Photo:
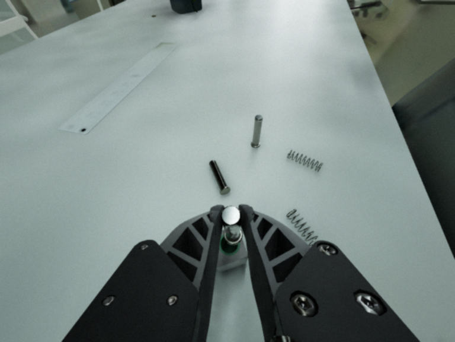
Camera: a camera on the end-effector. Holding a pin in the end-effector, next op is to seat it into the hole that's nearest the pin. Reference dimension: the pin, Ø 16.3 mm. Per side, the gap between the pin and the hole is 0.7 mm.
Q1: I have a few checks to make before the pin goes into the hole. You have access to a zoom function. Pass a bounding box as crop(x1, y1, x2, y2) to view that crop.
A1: crop(180, 190, 280, 290)
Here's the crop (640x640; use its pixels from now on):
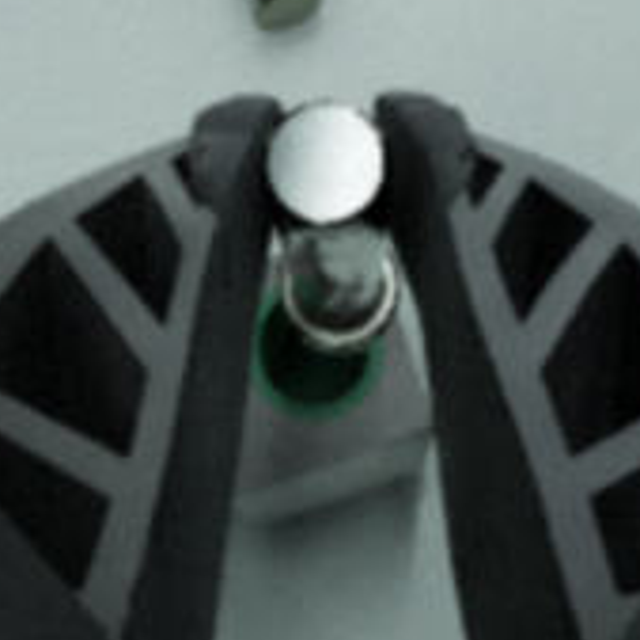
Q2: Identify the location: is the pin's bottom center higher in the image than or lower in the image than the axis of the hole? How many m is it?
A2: 0.0001 m lower
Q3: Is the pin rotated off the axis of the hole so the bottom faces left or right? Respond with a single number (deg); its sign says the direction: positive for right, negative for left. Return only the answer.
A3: 1
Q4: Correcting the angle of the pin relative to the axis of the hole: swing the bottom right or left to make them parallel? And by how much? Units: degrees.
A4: 1° left
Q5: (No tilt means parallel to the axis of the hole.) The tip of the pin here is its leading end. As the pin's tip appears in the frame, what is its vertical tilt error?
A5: Tip tilted up
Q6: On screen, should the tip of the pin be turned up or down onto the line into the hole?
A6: down
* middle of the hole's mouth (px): (314, 344)
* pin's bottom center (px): (339, 287)
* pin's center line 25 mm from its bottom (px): (334, 245)
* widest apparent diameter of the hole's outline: 120 px
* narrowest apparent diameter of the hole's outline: 112 px
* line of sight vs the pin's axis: 10°
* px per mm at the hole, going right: 6.4
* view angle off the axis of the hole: 13°
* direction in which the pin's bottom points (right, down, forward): [0.05, 0.50, 0.86]
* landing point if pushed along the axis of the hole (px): (341, 345)
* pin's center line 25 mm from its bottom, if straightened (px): (336, 225)
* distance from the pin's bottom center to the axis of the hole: 0.0043 m
